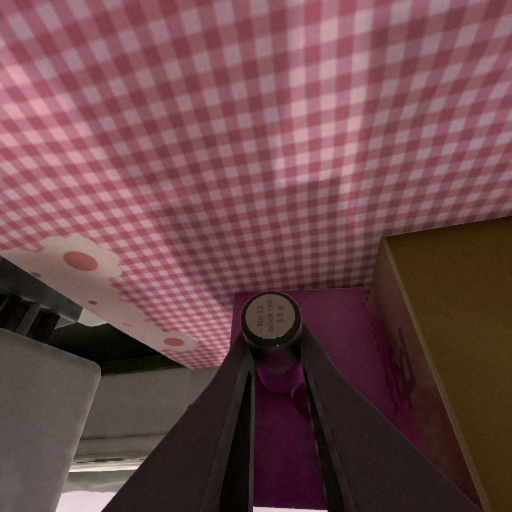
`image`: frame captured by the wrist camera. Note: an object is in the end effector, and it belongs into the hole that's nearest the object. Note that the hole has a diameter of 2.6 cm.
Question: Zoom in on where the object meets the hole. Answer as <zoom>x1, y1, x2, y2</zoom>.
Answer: <zoom>200, 280, 400, 480</zoom>
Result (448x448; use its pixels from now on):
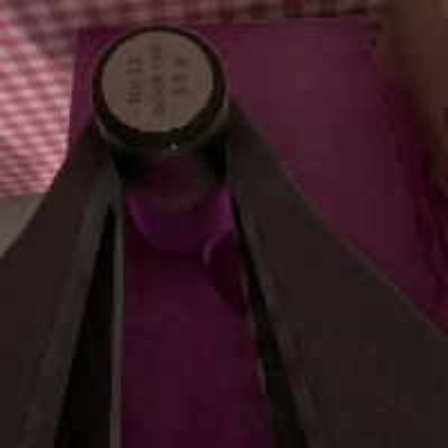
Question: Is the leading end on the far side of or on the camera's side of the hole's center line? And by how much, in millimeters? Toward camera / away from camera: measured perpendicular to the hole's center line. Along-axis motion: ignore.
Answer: far side, 7.9 mm
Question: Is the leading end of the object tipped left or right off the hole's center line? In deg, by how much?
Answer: right, 1.2 deg
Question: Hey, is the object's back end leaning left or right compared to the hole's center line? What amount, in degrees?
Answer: left, 1.2 deg
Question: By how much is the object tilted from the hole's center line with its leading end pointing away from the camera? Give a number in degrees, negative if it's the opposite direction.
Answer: -1.3
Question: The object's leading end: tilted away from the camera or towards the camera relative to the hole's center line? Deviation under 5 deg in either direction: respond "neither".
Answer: neither
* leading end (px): [179, 200]
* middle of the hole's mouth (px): [267, 251]
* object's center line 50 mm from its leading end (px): [158, 89]
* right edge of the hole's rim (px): [332, 258]
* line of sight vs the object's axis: 18.8 deg
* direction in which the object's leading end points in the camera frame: [0.13, 0.66, 0.74]
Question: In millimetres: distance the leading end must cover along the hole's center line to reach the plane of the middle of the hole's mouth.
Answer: Can't tell exactly when looking along the axis: probably 0 to 6 mm. A look from the side would help.
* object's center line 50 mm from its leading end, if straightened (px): [164, 96]
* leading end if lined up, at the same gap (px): [267, 248]
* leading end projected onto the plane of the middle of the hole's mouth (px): [180, 202]
